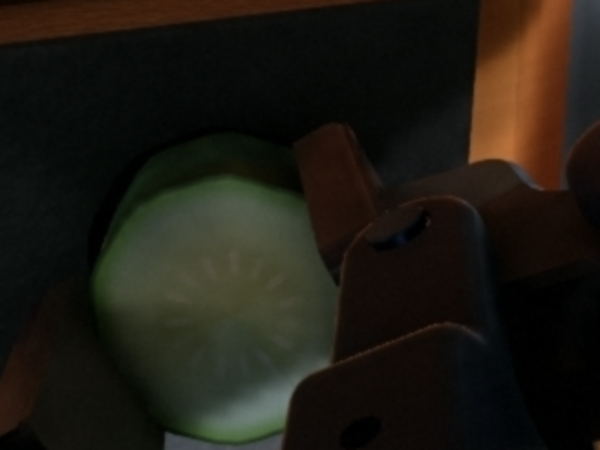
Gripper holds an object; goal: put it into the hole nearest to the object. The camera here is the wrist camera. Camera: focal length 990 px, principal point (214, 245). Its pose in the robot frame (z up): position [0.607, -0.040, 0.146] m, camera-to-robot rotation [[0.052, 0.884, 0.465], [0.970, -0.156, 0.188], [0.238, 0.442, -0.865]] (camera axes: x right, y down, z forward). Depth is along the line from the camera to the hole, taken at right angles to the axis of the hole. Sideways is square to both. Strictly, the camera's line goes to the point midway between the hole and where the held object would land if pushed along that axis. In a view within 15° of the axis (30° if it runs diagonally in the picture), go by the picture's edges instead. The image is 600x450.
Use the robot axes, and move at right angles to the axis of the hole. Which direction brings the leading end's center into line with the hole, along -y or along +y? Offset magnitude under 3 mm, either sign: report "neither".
neither
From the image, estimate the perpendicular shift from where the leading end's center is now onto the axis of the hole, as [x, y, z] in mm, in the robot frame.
[2.8, -0.4, 0.0]
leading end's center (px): (234, 257)
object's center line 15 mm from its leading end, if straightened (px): (264, 311)
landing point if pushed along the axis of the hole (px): (222, 236)
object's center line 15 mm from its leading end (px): (232, 300)
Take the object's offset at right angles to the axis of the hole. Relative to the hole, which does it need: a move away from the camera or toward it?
away
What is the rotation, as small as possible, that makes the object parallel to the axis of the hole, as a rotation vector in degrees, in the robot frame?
[-15, 8, 0]
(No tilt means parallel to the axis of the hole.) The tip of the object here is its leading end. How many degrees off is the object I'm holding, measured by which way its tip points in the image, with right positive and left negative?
11°
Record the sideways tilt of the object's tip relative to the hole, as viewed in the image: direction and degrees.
Right, 11°
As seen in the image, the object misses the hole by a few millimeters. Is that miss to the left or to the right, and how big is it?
To the right, 1.4 mm
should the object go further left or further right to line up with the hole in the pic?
further left
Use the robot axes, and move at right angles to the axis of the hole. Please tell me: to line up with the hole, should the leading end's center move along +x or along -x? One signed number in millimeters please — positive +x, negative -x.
2.8
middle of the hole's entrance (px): (220, 254)
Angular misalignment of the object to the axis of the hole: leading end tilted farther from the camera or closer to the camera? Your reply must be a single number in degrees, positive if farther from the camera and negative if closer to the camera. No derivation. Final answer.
13
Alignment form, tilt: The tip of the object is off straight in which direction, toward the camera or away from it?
The tip is off straight by 13° away from the camera.
